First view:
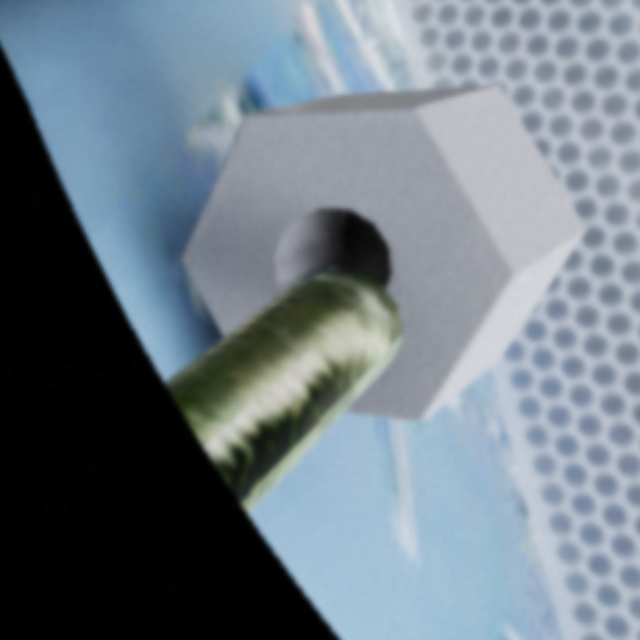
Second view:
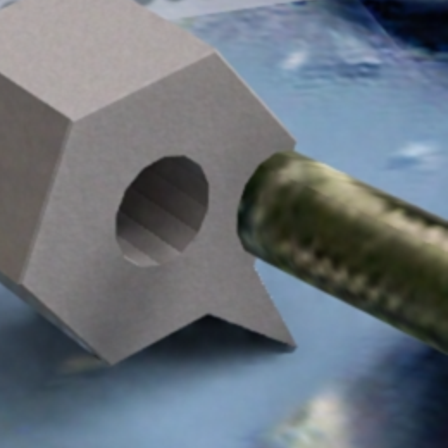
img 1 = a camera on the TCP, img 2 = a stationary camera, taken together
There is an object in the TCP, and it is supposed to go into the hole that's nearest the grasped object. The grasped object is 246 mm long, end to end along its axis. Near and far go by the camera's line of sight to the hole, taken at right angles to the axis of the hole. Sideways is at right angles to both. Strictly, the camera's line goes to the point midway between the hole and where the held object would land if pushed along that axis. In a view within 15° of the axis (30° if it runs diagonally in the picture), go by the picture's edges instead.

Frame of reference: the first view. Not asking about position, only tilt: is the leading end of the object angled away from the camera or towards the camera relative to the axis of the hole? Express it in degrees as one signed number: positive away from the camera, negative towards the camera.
1
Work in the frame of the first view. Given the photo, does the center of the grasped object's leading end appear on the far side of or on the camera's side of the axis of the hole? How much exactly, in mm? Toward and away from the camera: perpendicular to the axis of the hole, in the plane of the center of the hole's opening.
9.4 mm to the camera's side
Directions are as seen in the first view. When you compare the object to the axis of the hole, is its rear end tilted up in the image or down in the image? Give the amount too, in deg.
6 degrees down
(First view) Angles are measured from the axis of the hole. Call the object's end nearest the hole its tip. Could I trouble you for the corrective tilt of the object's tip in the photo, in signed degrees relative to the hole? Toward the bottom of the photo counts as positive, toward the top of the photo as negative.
+6°
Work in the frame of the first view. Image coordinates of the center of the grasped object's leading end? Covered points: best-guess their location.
(339, 325)
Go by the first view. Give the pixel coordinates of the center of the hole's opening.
(331, 266)
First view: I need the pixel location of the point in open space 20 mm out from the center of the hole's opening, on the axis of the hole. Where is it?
(290, 284)
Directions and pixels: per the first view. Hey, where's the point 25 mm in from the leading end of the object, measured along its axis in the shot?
(292, 368)
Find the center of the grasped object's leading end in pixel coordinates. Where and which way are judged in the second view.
(274, 204)
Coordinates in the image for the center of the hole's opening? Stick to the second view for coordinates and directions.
(162, 211)
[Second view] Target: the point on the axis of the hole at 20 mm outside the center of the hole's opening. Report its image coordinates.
(215, 247)
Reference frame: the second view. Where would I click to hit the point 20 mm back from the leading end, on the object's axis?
(340, 235)
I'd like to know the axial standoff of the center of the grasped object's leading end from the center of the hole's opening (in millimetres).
26.9
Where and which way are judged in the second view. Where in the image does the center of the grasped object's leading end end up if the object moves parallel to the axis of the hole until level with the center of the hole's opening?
(200, 157)
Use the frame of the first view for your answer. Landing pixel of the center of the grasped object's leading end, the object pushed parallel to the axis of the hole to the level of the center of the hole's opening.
(391, 296)
